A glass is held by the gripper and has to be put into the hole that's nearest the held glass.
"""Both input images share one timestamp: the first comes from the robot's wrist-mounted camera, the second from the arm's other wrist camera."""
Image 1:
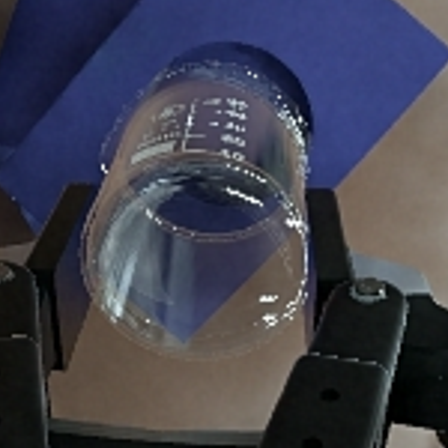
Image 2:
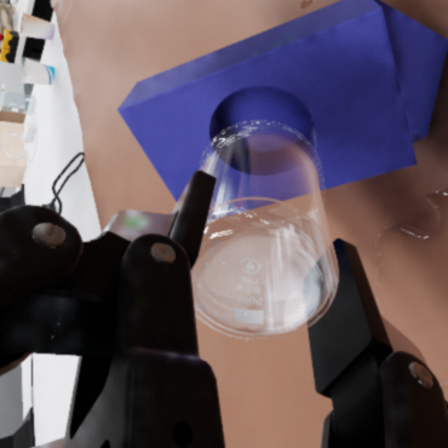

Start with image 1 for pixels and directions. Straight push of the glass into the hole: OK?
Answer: Not yet. Swing the glass's rear end 4.1 degrees to the left and 7.7 degrees toward the top of the picture, pivoting on its leading end. Then guide it straight in.
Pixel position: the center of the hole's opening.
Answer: (220, 124)
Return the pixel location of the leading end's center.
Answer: (204, 152)
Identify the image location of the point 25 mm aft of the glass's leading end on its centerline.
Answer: (197, 194)
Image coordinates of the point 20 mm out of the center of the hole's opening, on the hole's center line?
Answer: (211, 140)
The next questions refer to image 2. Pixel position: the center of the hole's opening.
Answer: (264, 136)
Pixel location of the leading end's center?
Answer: (263, 178)
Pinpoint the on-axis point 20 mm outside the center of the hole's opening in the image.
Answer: (264, 160)
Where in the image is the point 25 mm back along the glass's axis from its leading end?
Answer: (263, 214)
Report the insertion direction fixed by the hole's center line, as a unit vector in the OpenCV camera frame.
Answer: [0.07, -0.53, 0.84]
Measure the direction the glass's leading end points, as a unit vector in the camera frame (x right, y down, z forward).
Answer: [0.08, -0.40, 0.91]
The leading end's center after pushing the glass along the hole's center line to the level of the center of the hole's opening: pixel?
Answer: (264, 135)
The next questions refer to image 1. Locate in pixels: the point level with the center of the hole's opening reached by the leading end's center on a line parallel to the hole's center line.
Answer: (220, 124)
